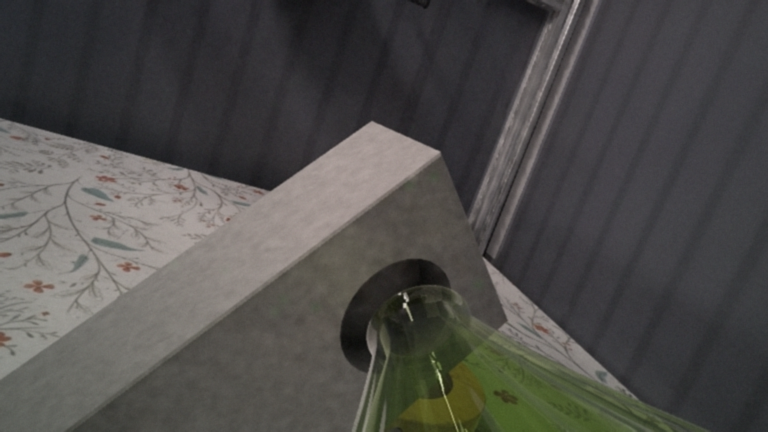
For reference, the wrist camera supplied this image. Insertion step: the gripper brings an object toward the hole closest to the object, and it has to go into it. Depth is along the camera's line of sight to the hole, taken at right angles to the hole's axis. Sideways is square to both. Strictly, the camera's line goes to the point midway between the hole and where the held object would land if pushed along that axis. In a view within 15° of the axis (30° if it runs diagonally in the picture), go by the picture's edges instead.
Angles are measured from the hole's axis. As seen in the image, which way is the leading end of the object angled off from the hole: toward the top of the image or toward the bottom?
top
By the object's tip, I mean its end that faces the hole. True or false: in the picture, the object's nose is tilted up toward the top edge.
True
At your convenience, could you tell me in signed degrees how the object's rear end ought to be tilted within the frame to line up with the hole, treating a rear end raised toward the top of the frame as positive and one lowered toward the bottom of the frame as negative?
+17.5°
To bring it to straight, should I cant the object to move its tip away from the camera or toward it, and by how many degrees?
Tip toward the camera, 5.3°
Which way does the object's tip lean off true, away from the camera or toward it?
Away
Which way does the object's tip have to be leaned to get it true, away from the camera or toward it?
Toward
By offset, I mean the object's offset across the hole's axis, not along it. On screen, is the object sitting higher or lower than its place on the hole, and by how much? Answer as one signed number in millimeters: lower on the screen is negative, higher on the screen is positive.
+2 mm
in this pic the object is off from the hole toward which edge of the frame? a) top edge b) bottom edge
a
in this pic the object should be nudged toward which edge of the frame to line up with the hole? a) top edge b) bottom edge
b
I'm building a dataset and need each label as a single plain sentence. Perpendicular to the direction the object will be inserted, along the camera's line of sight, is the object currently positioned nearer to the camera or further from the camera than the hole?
It is positioned nearer to the camera.
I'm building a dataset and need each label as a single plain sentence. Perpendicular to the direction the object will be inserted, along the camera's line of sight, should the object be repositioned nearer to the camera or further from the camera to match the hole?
It should be repositioned further from the camera.
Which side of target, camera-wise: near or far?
Near.
